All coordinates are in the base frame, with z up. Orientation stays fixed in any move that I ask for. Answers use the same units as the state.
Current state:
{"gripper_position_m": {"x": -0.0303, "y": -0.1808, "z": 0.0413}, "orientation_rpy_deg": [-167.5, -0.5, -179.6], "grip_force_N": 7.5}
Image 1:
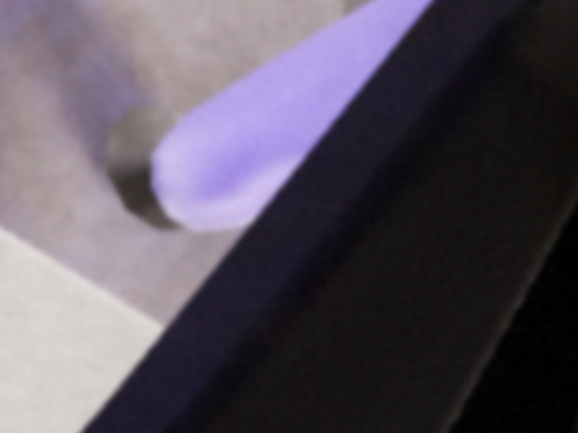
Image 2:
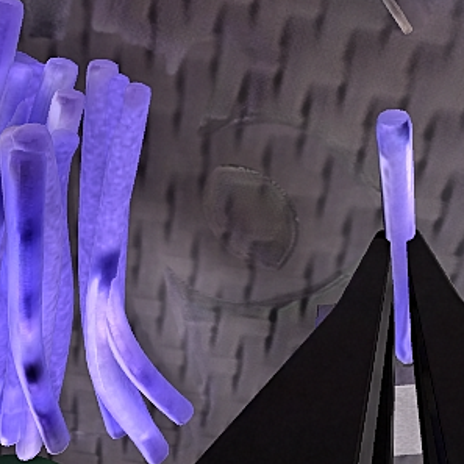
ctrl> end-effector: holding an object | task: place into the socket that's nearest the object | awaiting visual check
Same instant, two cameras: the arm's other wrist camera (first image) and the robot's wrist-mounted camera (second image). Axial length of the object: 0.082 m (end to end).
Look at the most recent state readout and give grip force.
7.5 N
